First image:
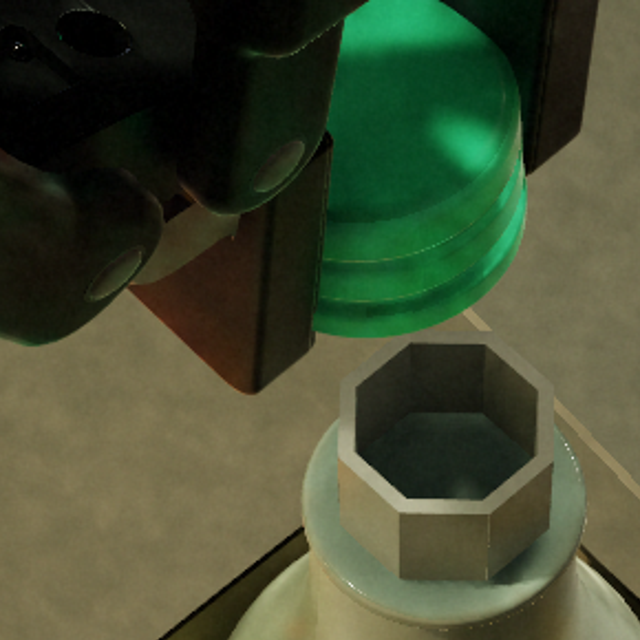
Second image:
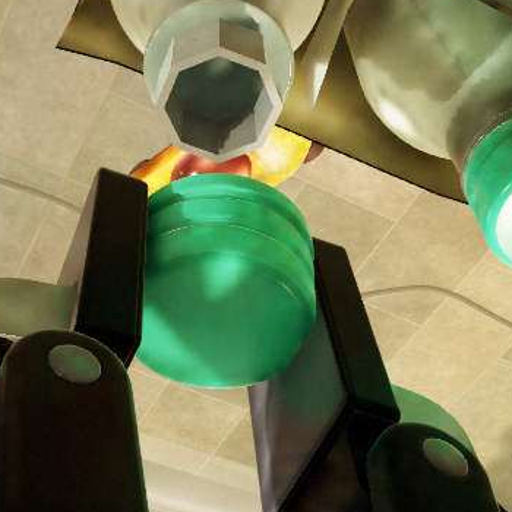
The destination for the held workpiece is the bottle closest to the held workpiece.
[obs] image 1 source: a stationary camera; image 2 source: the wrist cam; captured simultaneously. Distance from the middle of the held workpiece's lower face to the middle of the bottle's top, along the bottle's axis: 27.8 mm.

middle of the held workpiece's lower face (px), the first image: (373, 218)
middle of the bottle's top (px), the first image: (447, 420)
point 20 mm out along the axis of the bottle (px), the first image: (449, 297)
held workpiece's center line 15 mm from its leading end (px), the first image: (362, 103)
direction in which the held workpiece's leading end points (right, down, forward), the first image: [0.10, 0.56, 0.82]
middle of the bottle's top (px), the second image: (218, 107)
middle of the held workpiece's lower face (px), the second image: (219, 246)
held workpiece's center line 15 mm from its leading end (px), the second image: (214, 325)
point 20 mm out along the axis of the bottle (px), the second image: (218, 173)
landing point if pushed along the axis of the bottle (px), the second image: (218, 146)
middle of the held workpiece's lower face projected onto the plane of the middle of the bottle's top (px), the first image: (374, 393)

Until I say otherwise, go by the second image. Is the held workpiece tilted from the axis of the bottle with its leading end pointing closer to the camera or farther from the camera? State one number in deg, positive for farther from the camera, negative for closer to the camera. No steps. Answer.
-5

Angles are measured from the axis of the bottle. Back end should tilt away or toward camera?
toward

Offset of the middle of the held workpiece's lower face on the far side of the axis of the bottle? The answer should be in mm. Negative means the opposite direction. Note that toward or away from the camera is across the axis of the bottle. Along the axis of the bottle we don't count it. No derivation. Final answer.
7.0

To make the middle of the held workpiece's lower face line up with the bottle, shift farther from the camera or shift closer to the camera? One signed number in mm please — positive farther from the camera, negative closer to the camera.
-7.0

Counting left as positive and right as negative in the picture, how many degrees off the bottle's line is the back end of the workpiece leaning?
2°

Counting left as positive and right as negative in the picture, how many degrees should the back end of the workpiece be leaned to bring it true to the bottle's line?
-2°

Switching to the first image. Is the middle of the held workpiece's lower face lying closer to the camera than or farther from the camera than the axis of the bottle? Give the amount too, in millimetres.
farther, 2.8 mm

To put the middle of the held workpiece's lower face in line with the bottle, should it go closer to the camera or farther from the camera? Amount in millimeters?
closer, 2.8 mm

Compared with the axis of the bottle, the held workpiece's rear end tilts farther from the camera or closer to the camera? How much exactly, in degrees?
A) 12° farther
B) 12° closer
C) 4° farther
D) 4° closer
C

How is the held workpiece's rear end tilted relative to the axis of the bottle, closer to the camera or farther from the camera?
farther
